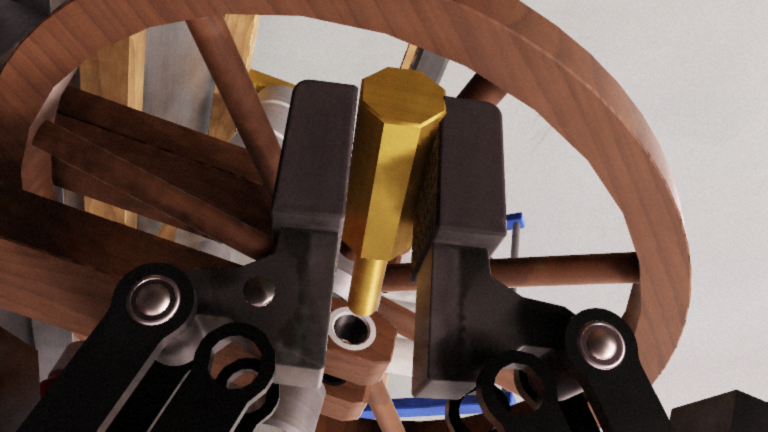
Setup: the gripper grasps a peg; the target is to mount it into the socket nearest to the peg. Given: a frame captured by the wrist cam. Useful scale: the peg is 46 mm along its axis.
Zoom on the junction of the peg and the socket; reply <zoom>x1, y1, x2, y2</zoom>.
<zoom>280, 140, 520, 380</zoom>
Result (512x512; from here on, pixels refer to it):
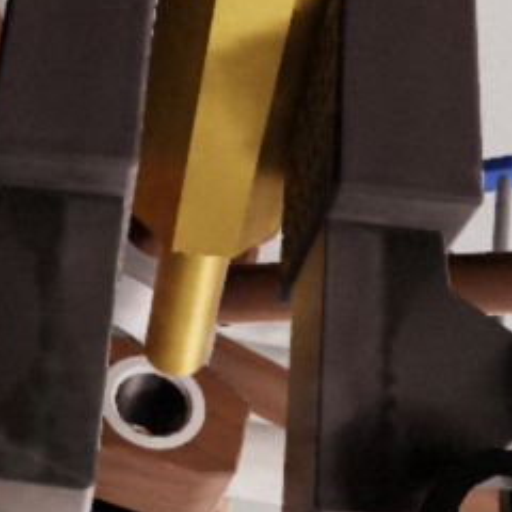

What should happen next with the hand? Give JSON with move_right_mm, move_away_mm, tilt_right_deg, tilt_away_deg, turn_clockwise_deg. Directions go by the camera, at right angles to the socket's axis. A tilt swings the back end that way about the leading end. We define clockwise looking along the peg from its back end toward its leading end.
{"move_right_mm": -0.3, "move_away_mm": 0.3, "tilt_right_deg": 6, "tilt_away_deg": 6, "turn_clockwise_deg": 0}
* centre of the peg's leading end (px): [174, 354]
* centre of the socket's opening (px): [152, 402]
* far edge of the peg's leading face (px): [184, 329]
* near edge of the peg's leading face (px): [164, 380]
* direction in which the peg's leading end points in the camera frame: [-0.13, 0.64, 0.76]
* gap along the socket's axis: 0.007 m
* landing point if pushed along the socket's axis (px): [154, 406]
